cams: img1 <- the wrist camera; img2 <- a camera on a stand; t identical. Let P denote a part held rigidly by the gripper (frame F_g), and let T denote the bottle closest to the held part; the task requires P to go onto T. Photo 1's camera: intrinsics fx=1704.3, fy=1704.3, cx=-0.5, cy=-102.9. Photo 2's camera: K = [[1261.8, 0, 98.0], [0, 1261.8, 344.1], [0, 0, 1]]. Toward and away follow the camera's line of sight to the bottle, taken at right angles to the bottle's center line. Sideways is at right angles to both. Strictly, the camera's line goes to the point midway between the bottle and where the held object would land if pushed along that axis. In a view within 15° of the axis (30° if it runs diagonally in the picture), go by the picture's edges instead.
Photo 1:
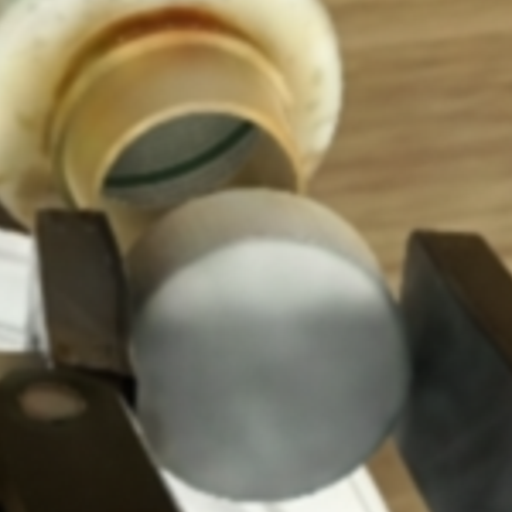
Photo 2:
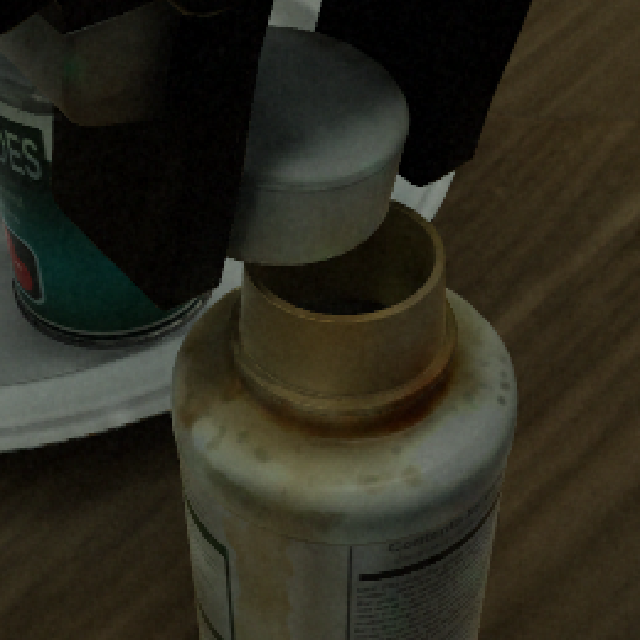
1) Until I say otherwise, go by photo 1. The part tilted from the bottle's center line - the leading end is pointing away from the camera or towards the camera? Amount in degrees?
10 deg away
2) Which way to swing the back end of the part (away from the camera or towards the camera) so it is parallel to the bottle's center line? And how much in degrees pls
10 deg away
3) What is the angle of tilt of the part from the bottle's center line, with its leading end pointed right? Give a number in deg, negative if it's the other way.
0
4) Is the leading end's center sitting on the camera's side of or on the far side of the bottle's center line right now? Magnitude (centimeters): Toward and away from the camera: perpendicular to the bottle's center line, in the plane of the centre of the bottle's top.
0.95 cm to the far side
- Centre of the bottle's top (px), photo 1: (198, 202)
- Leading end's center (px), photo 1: (244, 320)
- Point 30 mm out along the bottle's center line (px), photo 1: (277, 393)
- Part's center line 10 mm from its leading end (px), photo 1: (264, 369)
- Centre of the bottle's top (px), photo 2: (342, 252)
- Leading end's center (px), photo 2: (264, 179)
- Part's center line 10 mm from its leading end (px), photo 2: (278, 108)
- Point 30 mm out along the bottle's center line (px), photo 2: (350, 14)
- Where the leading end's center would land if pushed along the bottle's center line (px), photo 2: (265, 231)
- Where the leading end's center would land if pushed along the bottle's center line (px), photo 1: (226, 276)
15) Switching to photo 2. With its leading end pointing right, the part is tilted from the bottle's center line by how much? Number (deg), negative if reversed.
-10
